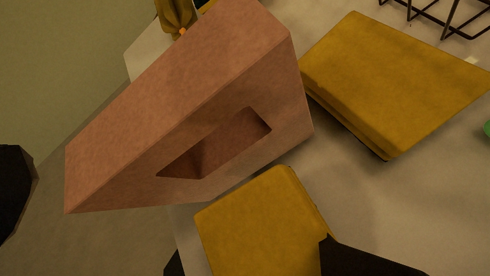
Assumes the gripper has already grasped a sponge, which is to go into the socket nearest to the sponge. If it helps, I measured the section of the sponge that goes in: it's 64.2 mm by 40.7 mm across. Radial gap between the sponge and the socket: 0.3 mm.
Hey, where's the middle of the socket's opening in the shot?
(219, 150)
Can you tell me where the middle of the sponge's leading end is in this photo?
(245, 187)
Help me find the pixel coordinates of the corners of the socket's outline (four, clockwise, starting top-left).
(152, 176), (248, 104), (273, 130), (201, 179)
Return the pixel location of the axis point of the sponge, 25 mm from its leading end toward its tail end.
(263, 225)
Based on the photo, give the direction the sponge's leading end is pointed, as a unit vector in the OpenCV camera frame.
[-0.44, -0.81, 0.38]
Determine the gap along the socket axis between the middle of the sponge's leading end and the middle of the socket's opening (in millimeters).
22
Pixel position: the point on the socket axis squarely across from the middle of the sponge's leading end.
(233, 183)
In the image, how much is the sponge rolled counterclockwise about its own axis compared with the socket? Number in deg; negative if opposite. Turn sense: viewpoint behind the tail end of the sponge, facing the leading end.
0
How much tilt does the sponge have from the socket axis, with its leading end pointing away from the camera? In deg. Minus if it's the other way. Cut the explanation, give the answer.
-4
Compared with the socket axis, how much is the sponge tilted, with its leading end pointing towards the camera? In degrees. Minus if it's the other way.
4
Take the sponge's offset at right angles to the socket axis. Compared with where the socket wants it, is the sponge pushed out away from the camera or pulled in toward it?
Pushed out
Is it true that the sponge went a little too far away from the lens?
Yes
